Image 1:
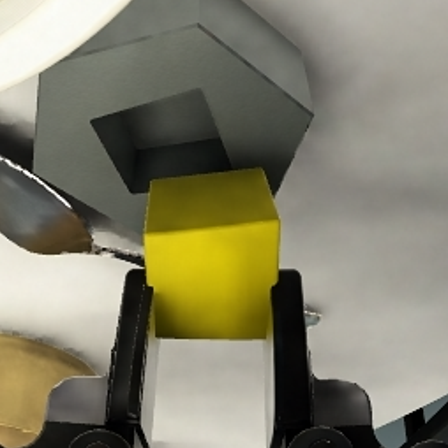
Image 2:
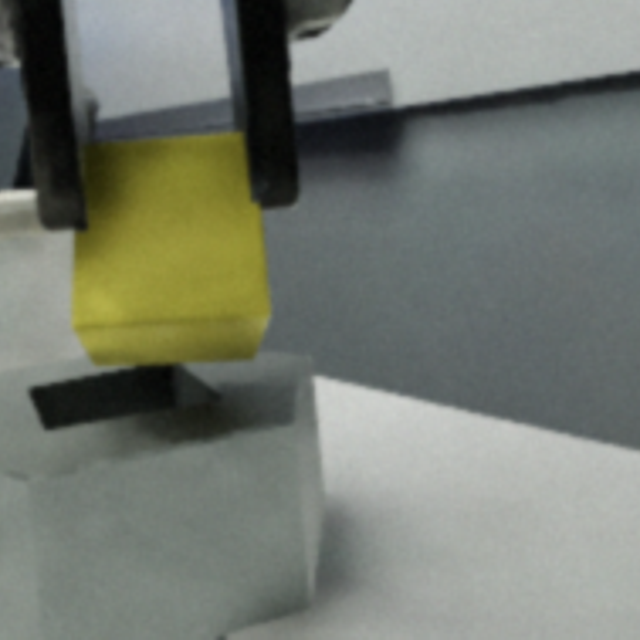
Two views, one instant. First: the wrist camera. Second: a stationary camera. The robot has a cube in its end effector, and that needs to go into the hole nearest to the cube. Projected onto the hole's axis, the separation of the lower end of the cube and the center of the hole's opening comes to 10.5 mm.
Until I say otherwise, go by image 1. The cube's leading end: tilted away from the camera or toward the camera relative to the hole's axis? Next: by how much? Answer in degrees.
Away, 25°
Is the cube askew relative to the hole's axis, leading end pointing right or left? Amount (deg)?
Left, 1°
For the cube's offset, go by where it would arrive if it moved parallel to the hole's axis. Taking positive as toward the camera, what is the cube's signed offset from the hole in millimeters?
-16.5 mm
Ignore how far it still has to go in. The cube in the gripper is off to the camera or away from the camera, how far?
Away from the camera, 16.5 mm.
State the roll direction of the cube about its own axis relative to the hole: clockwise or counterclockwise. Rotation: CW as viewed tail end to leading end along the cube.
Clockwise
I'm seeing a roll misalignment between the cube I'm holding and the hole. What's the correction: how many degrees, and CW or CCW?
16° CCW
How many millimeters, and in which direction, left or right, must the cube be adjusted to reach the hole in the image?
11.7 mm, left
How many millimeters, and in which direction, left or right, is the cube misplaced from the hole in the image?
11.7 mm, right
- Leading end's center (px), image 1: (207, 225)
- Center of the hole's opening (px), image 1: (164, 148)
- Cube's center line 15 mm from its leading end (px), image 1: (210, 255)
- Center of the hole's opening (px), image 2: (118, 391)
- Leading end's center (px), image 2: (173, 346)
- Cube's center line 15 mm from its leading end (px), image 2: (170, 253)
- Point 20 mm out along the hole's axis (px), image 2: (107, 277)
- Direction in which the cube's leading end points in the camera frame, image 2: [0.06, 0.90, -0.43]
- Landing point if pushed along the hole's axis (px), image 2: (180, 414)
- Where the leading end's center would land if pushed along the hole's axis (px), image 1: (208, 194)
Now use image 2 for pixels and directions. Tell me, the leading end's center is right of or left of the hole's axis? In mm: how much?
Right, 9.6 mm
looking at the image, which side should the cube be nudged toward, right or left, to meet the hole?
left
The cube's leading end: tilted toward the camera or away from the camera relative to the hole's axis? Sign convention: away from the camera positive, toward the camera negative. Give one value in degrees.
-24
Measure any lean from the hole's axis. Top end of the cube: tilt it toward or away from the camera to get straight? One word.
toward
